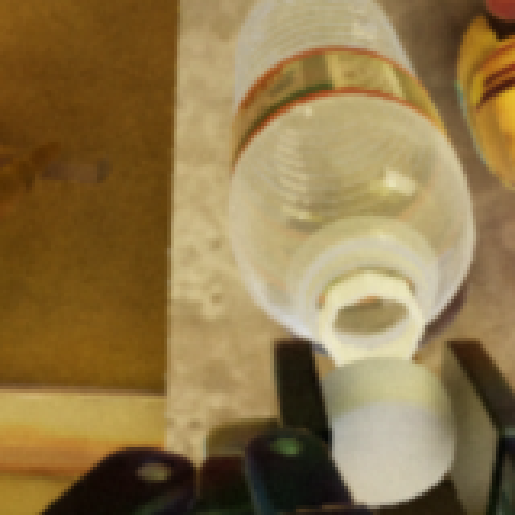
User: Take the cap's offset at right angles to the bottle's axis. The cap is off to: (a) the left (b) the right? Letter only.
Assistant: a

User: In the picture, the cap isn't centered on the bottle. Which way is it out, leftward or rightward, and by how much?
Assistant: Leftward, 2.5 mm

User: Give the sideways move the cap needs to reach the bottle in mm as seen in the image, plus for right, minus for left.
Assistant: +2.5 mm

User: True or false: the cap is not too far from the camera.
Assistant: True

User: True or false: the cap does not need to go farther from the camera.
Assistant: False
